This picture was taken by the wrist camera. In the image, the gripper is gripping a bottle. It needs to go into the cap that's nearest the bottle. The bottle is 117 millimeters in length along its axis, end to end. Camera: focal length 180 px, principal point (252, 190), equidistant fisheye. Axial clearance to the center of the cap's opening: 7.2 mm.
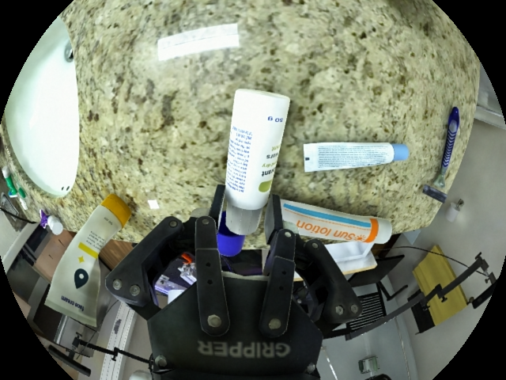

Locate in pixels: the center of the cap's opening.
(230, 223)

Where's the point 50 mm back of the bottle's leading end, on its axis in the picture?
(249, 179)

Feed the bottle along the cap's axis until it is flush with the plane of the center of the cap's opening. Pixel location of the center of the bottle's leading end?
(241, 227)

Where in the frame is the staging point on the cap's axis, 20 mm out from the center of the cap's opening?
(231, 208)

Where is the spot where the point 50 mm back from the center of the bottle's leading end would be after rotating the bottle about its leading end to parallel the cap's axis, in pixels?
(249, 178)

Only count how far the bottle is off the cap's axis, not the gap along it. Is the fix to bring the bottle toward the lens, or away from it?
Away from the lens, 3.7 mm.

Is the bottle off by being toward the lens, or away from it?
Toward the lens, 3.7 mm.

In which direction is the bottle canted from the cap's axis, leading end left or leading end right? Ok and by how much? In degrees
right, 1°

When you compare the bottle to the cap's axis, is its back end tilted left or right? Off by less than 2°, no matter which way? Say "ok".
ok

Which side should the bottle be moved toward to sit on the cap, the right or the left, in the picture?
left

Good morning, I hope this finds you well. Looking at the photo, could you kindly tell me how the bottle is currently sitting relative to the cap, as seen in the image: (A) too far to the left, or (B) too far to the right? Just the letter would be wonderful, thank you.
B

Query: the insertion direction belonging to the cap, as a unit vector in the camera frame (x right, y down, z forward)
[-0.16, 0.81, 0.56]

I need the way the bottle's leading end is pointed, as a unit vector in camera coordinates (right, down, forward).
[-0.15, 0.80, 0.58]
